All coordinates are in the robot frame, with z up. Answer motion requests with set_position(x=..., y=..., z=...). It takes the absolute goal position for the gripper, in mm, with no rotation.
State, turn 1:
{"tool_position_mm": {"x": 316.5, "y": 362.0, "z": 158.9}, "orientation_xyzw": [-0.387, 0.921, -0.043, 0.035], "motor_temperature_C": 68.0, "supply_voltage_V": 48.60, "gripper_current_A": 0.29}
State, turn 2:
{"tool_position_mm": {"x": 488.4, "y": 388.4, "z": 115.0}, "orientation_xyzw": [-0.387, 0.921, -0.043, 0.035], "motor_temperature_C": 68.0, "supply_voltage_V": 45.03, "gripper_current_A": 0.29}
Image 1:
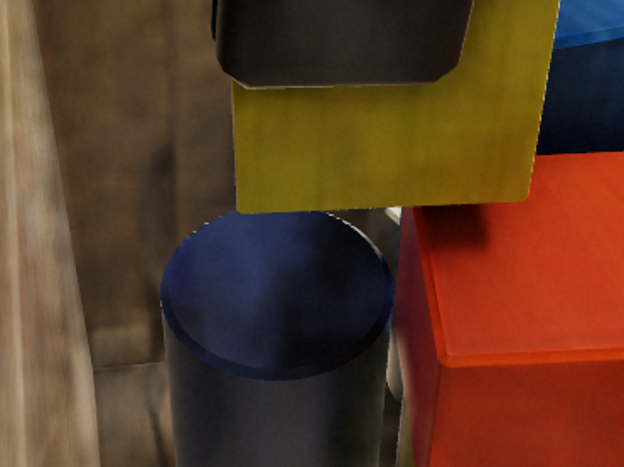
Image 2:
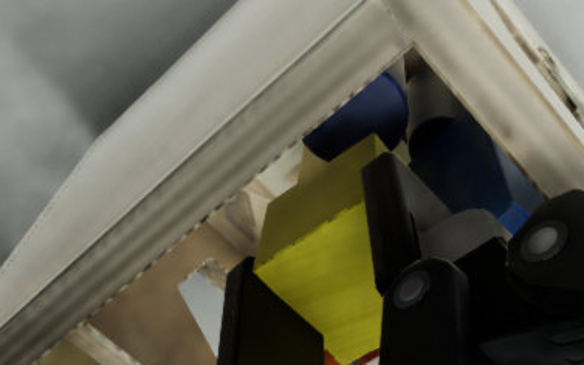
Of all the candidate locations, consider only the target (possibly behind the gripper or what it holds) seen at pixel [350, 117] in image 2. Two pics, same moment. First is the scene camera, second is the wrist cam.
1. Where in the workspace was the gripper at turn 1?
{"x": 316.5, "y": 362.0, "z": 158.9}

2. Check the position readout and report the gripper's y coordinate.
388.4 mm

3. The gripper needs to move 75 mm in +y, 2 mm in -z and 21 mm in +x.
set_position(x=509.4, y=463.4, z=113.0)
